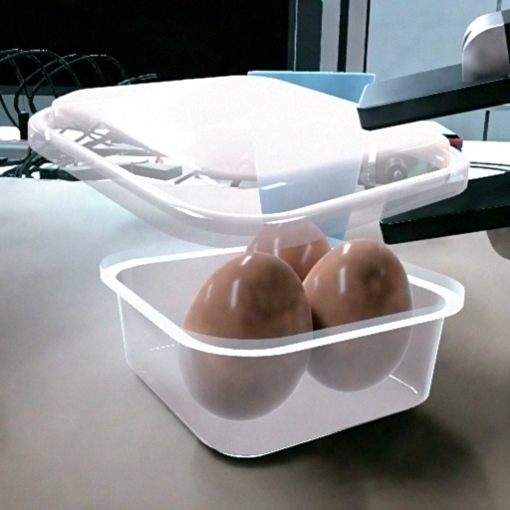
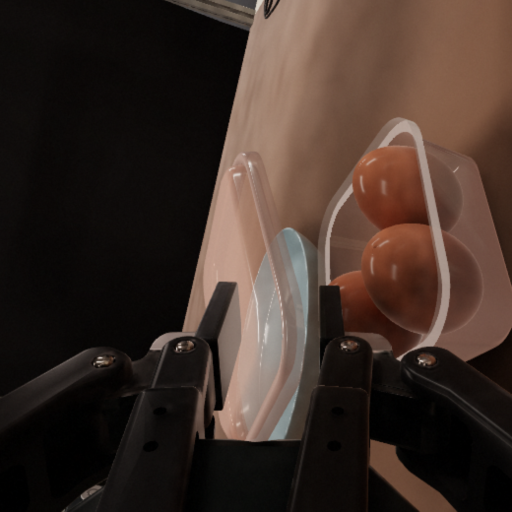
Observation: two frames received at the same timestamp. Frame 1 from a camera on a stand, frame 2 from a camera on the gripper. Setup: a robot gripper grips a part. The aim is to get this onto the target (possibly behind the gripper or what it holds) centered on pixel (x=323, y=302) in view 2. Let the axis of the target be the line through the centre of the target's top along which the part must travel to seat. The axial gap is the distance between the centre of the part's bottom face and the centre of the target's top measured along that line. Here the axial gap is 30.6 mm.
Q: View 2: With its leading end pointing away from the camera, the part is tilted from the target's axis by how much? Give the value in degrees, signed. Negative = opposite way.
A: 2.5

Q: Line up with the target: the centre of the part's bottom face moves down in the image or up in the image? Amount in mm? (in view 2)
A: 3 mm up

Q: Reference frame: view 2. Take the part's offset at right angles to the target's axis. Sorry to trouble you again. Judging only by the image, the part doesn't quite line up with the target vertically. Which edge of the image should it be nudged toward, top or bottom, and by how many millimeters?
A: Top, 3 mm

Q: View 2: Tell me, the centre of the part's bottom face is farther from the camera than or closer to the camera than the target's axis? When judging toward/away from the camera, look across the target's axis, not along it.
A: farther

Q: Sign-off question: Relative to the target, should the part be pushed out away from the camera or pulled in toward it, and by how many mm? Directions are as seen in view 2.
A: In toward the camera, 4 mm
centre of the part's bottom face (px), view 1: (246, 155)
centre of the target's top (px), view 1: (257, 255)
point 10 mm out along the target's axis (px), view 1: (257, 223)
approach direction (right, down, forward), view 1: [-0.02, 0.97, 0.25]
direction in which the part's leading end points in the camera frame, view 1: [-0.08, 0.89, 0.44]
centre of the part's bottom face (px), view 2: (252, 298)
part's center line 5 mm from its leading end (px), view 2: (240, 299)
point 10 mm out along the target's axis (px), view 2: (301, 298)
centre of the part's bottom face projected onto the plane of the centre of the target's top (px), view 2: (319, 309)
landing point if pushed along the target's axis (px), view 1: (245, 257)
